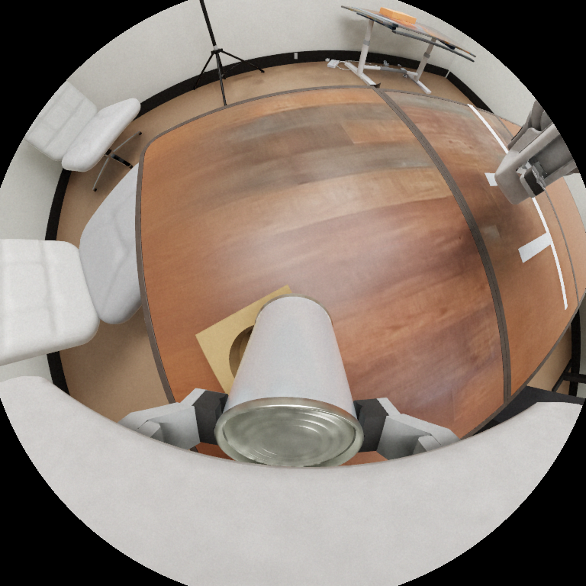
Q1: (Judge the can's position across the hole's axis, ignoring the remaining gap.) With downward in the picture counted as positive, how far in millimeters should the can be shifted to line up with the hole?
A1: +25.1 mm
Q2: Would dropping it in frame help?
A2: Yes
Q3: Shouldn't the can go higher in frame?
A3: No
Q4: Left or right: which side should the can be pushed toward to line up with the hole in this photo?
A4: left
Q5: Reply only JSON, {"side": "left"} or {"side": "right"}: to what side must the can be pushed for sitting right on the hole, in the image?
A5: {"side": "left"}
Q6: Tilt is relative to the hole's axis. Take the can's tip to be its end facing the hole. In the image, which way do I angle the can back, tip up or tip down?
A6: Tip down
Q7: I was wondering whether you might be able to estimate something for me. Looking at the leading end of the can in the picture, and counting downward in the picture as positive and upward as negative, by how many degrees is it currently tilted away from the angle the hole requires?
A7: -27°
